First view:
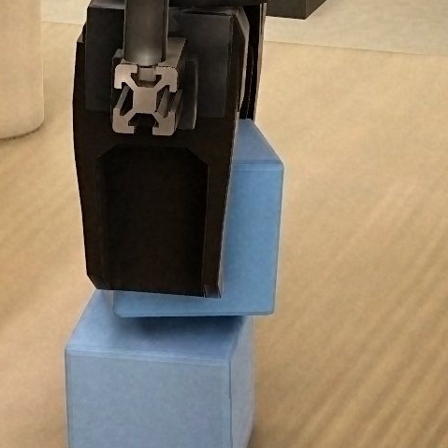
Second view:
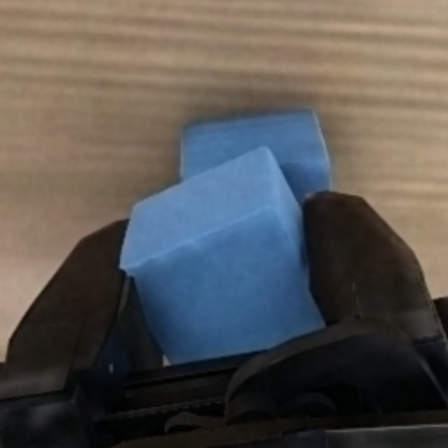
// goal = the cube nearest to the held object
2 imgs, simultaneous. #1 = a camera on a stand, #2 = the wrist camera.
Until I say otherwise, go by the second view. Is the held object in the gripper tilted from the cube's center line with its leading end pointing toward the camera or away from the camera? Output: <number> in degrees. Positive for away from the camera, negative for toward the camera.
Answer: +3
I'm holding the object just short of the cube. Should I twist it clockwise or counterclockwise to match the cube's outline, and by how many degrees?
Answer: Clockwise, 21 degrees.
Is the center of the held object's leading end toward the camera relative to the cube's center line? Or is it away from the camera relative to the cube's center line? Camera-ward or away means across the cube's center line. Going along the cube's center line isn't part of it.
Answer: Toward
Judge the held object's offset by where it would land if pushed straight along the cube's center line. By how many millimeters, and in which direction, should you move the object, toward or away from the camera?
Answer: 2.4 mm away from the camera
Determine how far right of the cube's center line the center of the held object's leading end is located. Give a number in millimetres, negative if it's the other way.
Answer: -6.0
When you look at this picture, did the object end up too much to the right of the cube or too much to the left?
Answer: left
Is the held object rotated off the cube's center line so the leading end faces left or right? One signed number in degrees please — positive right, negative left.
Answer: +4
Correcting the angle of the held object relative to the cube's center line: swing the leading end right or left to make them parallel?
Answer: Left
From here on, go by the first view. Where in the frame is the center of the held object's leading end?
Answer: (180, 286)
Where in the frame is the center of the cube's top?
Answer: (160, 317)
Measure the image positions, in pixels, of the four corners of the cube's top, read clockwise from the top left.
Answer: (97, 279), (256, 289), (228, 357), (60, 345)
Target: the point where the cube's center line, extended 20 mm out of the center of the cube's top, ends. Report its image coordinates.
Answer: (159, 210)
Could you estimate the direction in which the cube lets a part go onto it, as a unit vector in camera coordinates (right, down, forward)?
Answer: [0.01, 0.93, 0.37]
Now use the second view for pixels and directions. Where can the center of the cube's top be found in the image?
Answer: (261, 232)
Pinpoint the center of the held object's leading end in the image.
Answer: (231, 234)
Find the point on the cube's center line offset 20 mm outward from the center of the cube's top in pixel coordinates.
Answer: (270, 286)
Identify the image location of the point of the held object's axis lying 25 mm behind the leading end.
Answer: (228, 300)
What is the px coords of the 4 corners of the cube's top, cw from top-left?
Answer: (179, 176), (330, 158), (338, 285), (196, 301)
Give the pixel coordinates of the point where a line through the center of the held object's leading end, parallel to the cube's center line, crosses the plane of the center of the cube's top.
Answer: (230, 225)
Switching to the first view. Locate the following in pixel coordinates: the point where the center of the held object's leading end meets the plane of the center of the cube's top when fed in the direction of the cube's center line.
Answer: (180, 304)
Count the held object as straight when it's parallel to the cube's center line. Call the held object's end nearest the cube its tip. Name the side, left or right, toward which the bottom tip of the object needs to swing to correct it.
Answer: right
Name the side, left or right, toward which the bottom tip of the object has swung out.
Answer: left
